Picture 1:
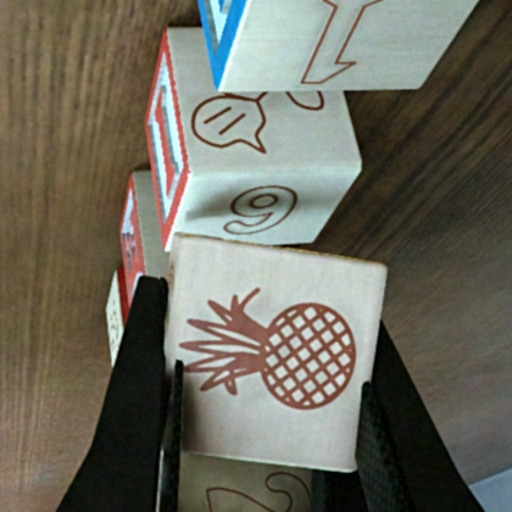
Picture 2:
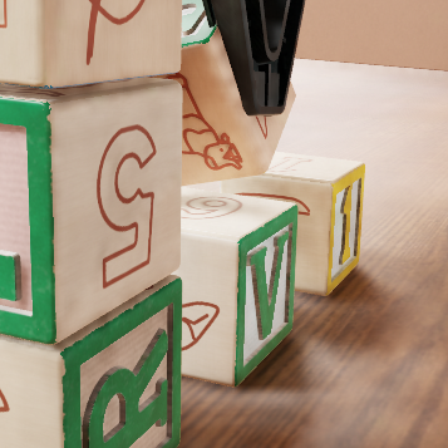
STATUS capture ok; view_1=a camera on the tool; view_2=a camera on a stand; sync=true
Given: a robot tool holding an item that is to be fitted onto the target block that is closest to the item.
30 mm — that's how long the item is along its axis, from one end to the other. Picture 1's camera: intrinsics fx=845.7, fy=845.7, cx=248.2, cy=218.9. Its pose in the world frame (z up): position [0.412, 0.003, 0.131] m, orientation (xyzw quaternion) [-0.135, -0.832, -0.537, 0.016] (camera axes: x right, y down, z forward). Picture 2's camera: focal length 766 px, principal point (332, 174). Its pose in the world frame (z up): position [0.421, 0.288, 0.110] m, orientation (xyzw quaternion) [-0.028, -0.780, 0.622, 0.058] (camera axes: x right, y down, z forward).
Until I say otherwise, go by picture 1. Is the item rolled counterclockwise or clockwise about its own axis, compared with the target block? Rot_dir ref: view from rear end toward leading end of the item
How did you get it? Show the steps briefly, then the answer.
Across its leading end, its midline runs from (177, 231) to (363, 260)
Matched to the target block, that would run from (178, 232) to (360, 259)
So it's rolled about 6° counterclockwise
So: counterclockwise
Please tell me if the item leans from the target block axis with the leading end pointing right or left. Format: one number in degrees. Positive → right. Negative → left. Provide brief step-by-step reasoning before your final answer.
Leading end at (271, 246)
20 mm back along its center line: (252, 373)
If it were straight, that would be at (296, 369)
The difference has a component of 45.1 px left
At about 6.62 px/mm, that's 45.1 / 6.62 = 6.8 mm
Its rear end leans asin(6.8 / 20) = 20° that way, so its leading end points right
So: +20
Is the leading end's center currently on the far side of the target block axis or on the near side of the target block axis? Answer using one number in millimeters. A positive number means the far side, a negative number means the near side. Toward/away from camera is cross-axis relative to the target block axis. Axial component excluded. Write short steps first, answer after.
Picture 1: leading end at (271, 246), target block at (258, 213)
Picture 2: leading end at (220, 142), target block at (204, 208)
Let g be the gap along the axis, d the offset away from picture 1's camera, and s the offset to the right in picture 1
s ≈ 1.2 mm
In picture 1 it looks 5.4 mm out along the axis: 0.9 g + 0.43 d = 5.4
In picture 2 it looks 14.3 mm out along the axis: 0.96 g - 0.26 d - 0.04 s = 14.3
Solving: g = 11.7 mm, d = -11.9 mm
So: -11.9
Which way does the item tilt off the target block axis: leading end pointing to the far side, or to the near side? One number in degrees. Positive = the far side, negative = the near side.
-23
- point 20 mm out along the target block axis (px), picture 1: (279, 321)
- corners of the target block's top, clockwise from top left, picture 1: (188, 174), (366, 167), (313, 244), (162, 254)
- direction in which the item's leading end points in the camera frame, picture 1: [0.15, -0.99, 0.02]
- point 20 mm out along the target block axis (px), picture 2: (206, 110)
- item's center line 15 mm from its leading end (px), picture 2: (192, 83)
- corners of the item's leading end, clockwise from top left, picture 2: (181, 114), (298, 93), (267, 175), (134, 194)
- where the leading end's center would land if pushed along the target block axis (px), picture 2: (219, 194)
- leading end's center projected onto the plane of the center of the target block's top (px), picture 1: (258, 181)
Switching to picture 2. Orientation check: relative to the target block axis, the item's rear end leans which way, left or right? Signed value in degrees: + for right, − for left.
-23
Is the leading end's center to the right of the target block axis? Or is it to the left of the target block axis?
right
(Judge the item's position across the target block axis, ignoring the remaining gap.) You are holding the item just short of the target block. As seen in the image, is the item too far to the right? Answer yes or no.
Yes
